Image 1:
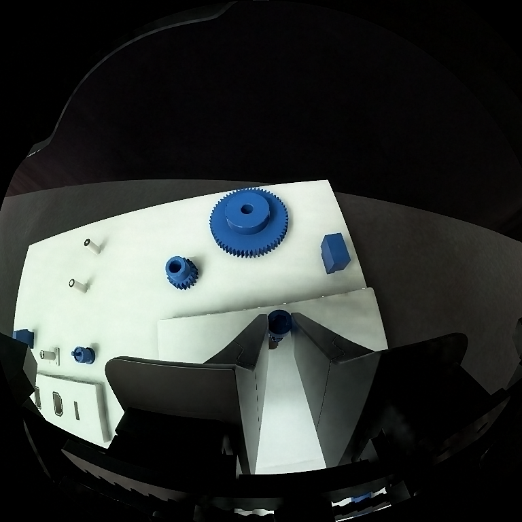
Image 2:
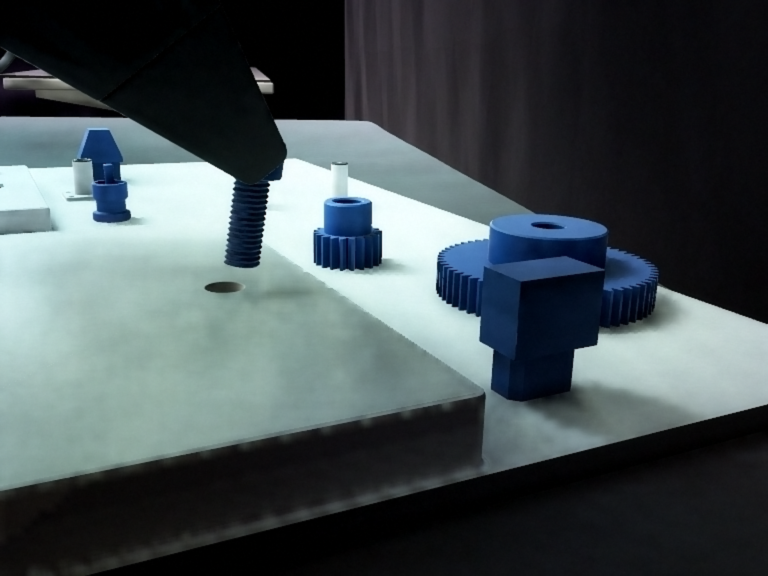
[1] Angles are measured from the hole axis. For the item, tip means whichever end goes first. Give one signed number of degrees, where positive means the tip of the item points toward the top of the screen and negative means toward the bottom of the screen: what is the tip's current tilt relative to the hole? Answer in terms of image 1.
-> -8
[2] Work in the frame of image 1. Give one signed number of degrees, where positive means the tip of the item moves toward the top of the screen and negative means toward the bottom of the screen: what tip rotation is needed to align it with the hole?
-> 8
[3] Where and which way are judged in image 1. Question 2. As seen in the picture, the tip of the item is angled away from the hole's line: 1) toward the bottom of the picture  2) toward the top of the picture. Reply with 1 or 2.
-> 1
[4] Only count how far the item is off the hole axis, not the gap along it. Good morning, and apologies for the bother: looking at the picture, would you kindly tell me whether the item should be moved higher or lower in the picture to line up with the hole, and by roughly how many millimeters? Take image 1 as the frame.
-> Lower, by 3.6 mm
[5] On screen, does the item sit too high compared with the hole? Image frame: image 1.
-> Yes
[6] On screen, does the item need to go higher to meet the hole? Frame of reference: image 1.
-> No
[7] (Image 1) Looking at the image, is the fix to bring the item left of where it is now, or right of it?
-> The fix is to bring it left.
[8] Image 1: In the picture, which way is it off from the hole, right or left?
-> right
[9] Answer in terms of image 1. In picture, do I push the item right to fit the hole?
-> No
